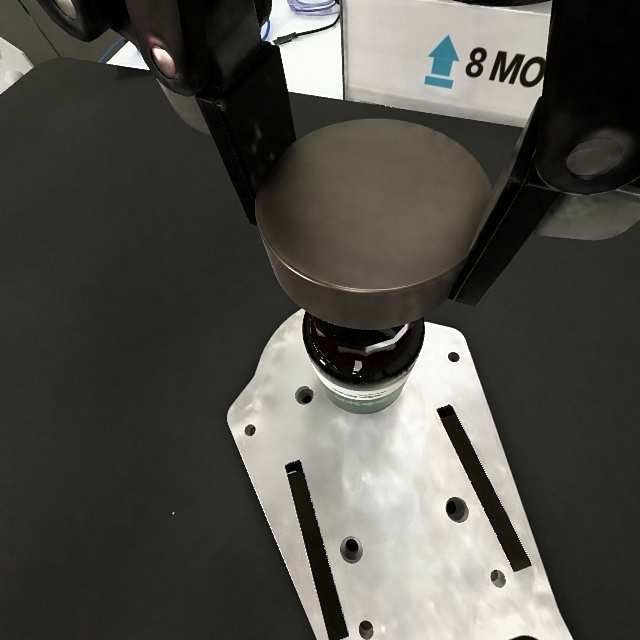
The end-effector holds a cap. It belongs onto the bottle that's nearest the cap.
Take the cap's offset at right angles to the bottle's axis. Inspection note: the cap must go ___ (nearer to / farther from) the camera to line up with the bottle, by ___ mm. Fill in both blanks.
Farther from, 11 mm
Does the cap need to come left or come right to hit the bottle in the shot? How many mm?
Left, 1 mm
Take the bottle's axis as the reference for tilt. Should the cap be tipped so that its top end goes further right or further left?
left
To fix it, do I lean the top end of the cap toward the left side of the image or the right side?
Left side
